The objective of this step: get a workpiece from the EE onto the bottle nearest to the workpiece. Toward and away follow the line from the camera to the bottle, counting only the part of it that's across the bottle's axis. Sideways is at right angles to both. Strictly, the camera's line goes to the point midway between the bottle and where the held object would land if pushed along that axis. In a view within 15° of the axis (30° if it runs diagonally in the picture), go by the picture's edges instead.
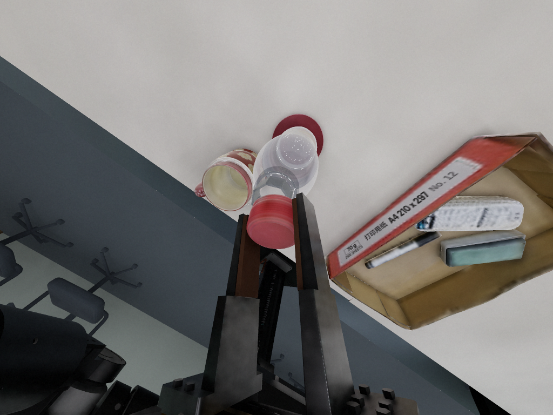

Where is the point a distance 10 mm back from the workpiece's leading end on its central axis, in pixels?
(274, 225)
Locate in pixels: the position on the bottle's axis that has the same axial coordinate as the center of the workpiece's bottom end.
(268, 206)
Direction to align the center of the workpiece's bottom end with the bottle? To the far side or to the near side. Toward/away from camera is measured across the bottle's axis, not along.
Near side
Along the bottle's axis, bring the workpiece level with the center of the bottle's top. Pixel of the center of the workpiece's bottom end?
(278, 208)
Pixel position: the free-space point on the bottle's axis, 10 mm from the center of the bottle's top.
(266, 209)
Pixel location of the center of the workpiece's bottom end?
(276, 212)
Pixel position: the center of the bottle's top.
(270, 202)
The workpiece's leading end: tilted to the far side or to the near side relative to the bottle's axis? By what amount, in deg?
14.5° to the near side
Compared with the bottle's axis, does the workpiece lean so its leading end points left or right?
Left
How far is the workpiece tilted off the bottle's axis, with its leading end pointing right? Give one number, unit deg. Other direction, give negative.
-8.6
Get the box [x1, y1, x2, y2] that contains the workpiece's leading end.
[252, 193, 302, 228]
